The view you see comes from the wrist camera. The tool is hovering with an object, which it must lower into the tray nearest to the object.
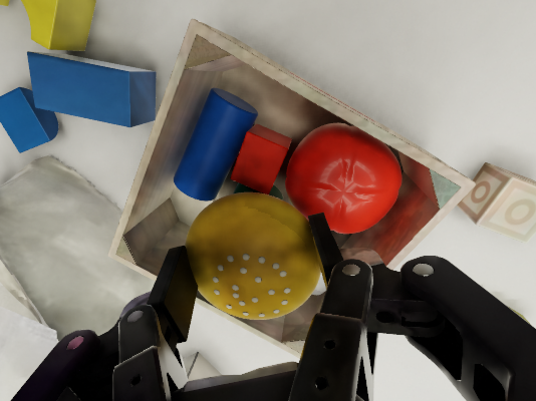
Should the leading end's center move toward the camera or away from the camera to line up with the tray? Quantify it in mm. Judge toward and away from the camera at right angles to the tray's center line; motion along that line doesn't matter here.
14 mm toward
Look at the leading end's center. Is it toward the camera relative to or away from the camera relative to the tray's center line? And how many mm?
14 mm away
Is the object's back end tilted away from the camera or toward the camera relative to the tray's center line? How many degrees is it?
0°
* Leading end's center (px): (254, 252)
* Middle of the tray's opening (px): (261, 225)
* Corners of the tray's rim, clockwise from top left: (196, 30), (460, 187), (303, 355), (115, 253)
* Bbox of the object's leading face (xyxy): [191, 191, 320, 304]
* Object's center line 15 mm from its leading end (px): (248, 270)
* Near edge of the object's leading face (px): (274, 195)
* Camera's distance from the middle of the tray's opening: 15.1 cm
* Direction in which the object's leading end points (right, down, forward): [0.18, -0.42, 0.89]
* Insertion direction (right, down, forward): [0.17, -0.41, 0.89]
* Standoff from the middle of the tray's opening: 3 mm
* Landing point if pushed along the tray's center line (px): (255, 249)
